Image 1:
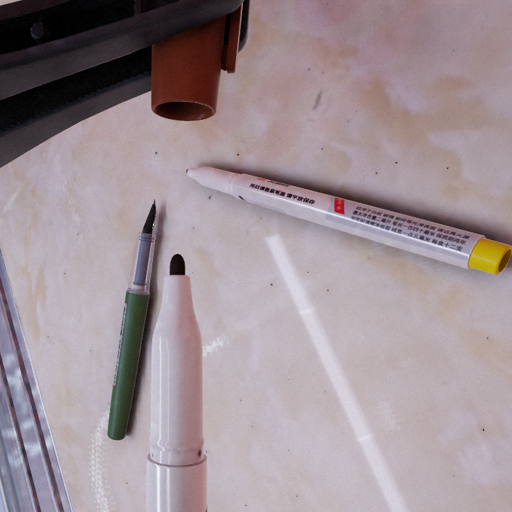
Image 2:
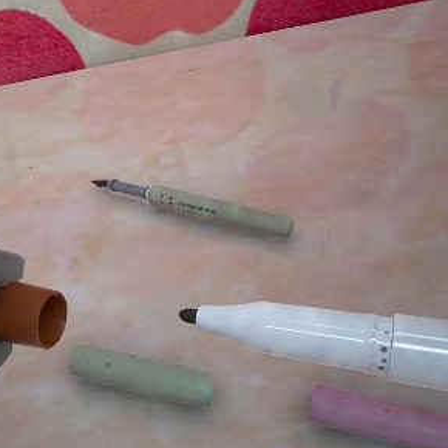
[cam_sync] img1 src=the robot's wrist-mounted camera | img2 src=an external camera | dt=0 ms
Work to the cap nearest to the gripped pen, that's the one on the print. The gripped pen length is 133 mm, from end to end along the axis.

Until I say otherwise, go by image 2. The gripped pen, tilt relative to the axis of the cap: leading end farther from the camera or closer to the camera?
Closer
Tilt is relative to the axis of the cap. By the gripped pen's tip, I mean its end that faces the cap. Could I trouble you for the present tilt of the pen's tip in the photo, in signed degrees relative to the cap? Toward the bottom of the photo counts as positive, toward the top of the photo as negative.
+1.9°
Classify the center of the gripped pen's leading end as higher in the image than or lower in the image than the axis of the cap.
Higher
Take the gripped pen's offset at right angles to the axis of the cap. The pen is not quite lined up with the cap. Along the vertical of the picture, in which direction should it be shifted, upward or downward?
Downward
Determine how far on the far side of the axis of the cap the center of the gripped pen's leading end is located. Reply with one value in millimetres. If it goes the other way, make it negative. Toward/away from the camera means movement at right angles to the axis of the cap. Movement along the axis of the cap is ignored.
0
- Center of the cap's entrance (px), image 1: (183, 111)
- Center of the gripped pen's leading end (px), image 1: (177, 253)
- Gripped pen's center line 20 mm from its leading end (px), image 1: (177, 378)
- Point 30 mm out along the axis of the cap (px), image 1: (172, 294)
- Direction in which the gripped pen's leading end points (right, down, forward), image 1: [0.00, -1.00, -0.08]
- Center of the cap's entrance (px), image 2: (52, 320)
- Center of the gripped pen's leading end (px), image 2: (178, 314)
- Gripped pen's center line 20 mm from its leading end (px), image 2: (301, 332)
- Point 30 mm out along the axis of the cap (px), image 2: (211, 353)
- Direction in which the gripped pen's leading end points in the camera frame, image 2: [-0.93, -0.11, 0.34]
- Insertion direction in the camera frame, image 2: [-0.91, -0.13, 0.40]
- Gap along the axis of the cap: 23 mm
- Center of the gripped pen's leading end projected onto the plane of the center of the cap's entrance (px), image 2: (59, 291)
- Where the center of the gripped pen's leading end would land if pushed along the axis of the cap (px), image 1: (186, 100)
